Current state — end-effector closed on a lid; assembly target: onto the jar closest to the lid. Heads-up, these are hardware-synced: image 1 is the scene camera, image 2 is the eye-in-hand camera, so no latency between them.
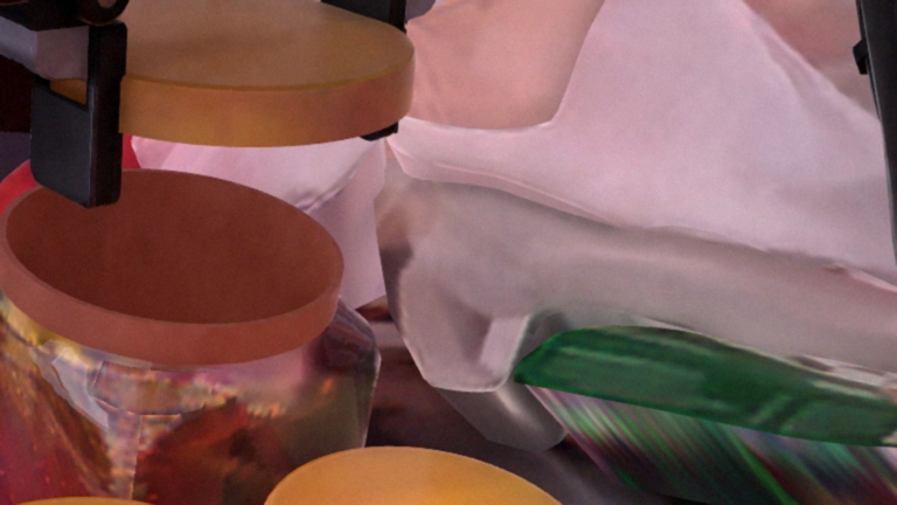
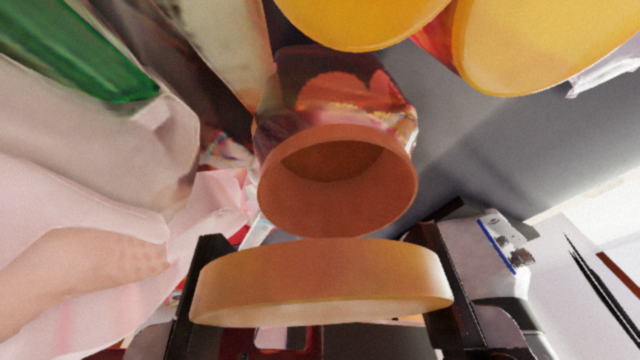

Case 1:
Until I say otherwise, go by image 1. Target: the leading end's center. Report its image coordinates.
(226, 86)

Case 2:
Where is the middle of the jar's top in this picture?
(174, 241)

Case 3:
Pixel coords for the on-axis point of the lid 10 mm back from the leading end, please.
(228, 40)

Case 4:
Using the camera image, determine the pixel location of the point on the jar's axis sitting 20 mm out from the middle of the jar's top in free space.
(185, 157)

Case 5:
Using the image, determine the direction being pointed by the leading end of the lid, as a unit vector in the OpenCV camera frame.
[-0.08, 0.93, 0.37]

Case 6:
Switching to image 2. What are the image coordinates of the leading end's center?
(321, 279)

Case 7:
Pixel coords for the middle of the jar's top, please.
(337, 202)

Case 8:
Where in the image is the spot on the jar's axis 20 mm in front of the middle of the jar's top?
(342, 241)

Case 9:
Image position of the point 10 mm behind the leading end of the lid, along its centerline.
(323, 312)

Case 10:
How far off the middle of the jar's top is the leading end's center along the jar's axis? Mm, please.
35 mm

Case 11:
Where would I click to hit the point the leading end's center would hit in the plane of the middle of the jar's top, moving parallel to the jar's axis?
(318, 203)

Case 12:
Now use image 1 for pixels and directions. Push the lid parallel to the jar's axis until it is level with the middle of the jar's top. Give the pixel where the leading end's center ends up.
(206, 233)

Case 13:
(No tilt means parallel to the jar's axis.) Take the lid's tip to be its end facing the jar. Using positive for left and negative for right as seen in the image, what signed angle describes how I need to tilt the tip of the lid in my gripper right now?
5°

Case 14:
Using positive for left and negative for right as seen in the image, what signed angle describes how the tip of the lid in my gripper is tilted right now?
-5°

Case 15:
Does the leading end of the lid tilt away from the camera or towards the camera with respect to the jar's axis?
Towards

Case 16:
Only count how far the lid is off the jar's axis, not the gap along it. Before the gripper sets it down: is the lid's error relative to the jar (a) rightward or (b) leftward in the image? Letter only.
a

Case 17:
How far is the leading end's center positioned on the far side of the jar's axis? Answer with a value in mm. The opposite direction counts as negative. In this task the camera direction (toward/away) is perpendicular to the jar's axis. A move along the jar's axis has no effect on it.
6

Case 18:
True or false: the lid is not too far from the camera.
False
